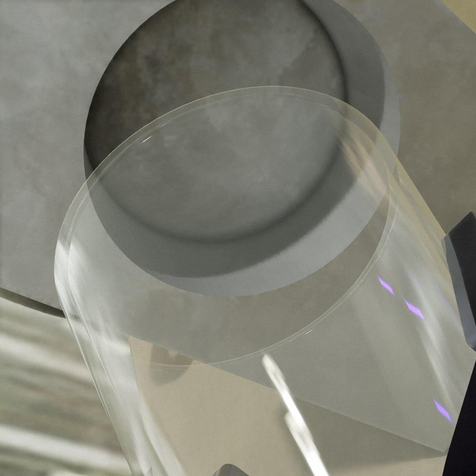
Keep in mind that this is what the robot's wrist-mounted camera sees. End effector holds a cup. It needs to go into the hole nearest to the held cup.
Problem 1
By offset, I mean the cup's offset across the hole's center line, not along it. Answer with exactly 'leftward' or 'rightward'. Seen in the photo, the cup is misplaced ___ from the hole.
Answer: leftward

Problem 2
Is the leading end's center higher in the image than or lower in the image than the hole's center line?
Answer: lower

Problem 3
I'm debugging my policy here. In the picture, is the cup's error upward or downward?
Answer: Downward

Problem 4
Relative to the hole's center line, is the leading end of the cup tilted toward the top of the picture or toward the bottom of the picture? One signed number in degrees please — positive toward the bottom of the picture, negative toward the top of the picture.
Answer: -13

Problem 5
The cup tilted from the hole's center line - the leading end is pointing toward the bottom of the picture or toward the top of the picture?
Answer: up
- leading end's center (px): (239, 251)
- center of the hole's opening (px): (252, 157)
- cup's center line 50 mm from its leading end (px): (347, 457)
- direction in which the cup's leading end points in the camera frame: [-0.34, -0.62, 0.70]
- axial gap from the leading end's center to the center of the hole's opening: 21.7 mm
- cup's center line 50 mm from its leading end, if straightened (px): (329, 416)
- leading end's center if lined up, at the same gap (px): (280, 191)
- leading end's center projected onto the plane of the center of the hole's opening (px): (217, 211)
